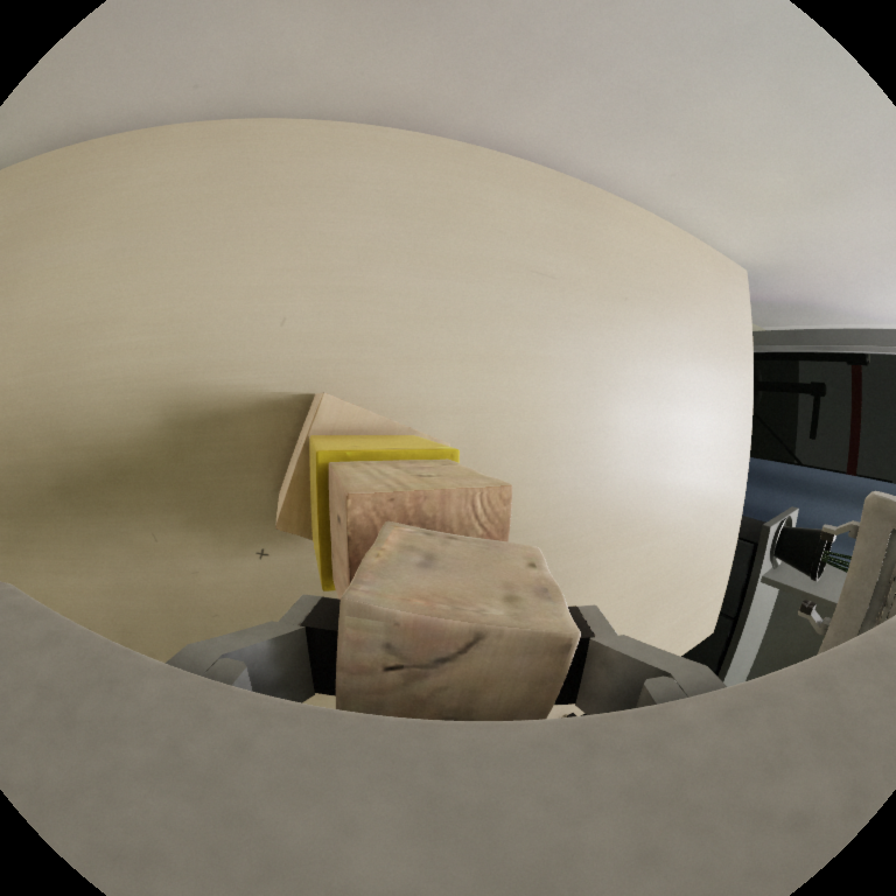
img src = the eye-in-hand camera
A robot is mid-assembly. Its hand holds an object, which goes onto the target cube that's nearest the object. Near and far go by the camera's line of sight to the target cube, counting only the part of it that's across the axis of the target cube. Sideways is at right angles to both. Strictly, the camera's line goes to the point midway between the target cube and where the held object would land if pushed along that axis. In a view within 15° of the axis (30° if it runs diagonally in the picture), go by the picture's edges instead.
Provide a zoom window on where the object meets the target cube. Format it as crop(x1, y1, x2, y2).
crop(230, 410, 680, 860)
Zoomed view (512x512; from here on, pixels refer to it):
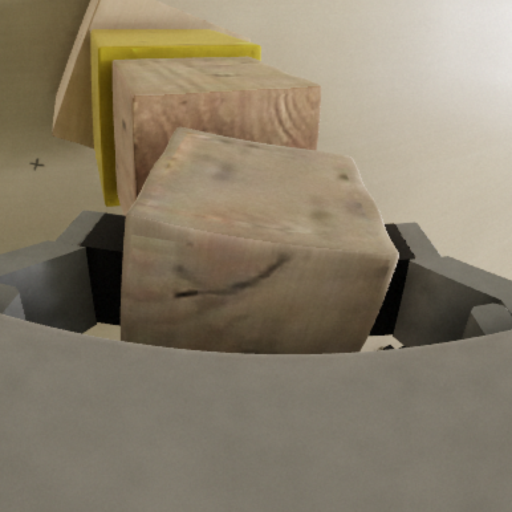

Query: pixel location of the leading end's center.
(250, 218)

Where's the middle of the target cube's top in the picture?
(232, 184)

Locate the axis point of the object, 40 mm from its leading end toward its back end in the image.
(243, 338)

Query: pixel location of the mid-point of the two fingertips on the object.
(248, 250)

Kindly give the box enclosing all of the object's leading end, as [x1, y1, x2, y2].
[160, 125, 352, 291]

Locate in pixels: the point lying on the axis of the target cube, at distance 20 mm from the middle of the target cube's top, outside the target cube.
(264, 220)

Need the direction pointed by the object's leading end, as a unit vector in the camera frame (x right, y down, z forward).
[0.03, -0.13, 0.99]

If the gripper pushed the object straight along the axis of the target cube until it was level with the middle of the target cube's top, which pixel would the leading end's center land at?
(232, 196)

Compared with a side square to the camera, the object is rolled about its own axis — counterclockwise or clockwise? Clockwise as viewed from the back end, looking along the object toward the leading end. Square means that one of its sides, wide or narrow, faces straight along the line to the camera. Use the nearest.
Clockwise

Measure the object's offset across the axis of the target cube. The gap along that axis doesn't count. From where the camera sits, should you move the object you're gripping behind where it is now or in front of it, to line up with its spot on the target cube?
In front

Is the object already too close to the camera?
No

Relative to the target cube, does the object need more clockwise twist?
No.

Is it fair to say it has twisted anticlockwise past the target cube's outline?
No

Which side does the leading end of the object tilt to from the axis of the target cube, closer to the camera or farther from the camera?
Farther

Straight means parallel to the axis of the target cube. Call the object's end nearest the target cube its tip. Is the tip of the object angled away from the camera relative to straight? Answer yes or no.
yes

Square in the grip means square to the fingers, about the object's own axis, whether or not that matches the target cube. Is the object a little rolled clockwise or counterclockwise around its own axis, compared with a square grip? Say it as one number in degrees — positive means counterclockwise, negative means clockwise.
-8

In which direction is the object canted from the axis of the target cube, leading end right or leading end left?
Right
